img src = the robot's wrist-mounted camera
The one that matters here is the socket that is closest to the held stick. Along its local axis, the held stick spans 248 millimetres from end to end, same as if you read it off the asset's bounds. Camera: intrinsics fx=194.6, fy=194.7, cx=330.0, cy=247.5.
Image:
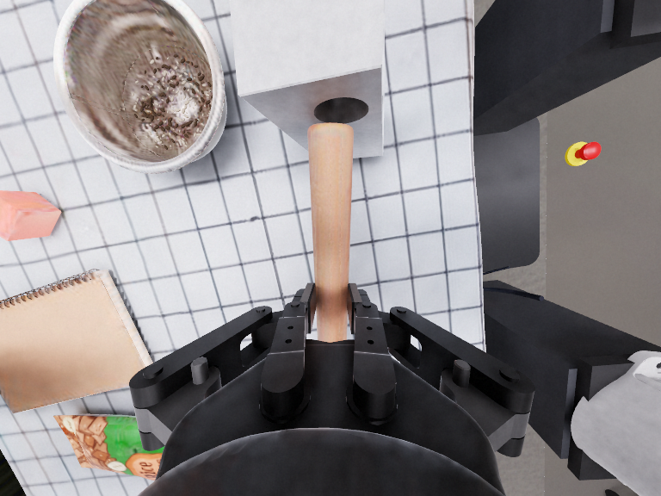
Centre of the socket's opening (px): (340,112)
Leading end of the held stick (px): (330,125)
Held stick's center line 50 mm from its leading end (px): (330,210)
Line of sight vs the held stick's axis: 81 degrees
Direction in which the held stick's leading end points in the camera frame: [-0.01, -0.92, -0.39]
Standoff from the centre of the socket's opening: 4.5 mm
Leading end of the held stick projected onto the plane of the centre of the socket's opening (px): (330,116)
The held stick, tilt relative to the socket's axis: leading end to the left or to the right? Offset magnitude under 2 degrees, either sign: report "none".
none
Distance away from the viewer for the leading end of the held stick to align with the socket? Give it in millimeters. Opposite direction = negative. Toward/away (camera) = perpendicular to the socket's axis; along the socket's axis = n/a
-4.6
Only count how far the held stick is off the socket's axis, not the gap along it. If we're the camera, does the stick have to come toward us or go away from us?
toward us
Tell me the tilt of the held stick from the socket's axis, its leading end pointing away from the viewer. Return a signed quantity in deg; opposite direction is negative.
-13
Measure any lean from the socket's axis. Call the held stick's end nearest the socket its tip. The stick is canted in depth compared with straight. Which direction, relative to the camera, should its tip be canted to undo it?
Away from the camera
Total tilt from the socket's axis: 13 degrees
